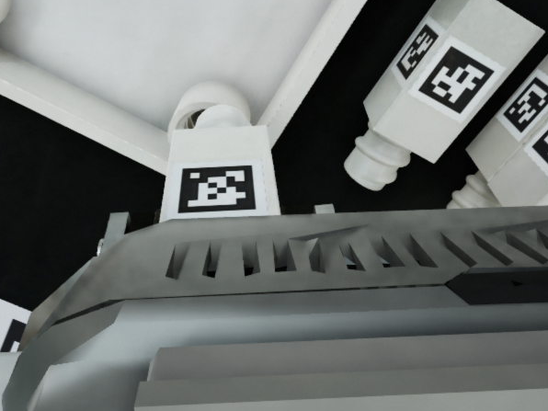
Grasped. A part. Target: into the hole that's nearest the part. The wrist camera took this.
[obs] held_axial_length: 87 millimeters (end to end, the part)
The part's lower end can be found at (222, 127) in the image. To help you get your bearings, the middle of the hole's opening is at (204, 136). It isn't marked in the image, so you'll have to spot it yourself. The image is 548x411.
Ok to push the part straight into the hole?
Not yet. Tilt the part's back end 8 degrees to the left and 4 degrees nearer to the camera, pivoting on its leading end. Move the part 5.5 mm to the left and 11.7 mm further from the camera. Then guide it straight in.

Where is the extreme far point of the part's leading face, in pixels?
(215, 149)

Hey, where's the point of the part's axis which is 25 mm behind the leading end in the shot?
(222, 164)

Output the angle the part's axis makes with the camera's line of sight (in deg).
30 degrees

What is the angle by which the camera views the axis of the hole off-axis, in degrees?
27 degrees

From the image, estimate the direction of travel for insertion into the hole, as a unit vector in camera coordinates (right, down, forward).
[0.07, -0.46, 0.88]

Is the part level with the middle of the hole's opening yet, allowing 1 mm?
no

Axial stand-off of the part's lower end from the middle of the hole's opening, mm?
12.0 mm

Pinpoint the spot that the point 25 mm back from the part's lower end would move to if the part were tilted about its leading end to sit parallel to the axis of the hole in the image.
(214, 158)

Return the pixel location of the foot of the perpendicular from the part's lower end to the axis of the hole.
(200, 149)

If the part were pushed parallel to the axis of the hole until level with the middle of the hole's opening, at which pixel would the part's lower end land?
(225, 114)

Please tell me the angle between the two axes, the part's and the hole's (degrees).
9 degrees
